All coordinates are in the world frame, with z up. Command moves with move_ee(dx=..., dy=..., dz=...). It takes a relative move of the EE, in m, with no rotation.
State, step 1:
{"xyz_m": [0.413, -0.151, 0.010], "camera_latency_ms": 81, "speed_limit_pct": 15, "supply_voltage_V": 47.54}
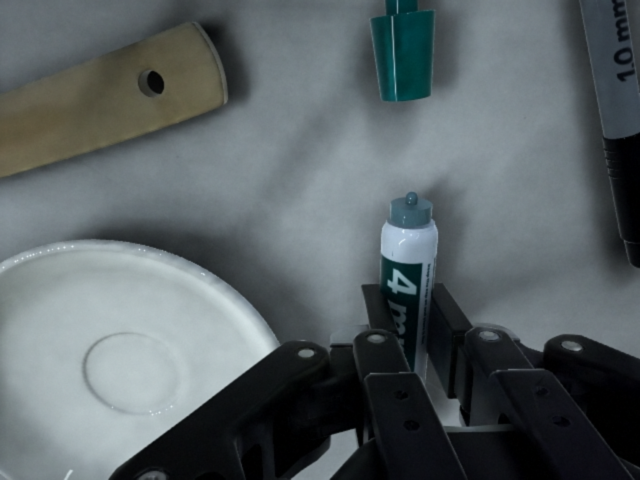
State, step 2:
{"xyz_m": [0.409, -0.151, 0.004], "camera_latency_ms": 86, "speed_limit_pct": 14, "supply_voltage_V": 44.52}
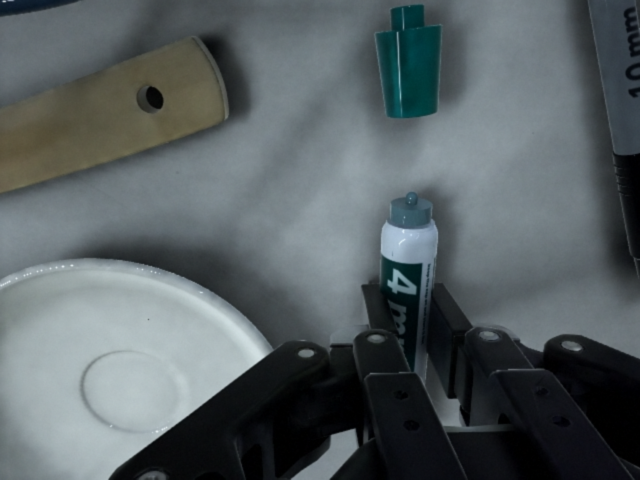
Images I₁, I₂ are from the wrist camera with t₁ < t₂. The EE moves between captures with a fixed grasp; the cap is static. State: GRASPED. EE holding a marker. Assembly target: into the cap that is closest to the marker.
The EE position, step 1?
[0.413, -0.151, 0.010]

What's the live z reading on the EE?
0.004 m

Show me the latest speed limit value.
14%
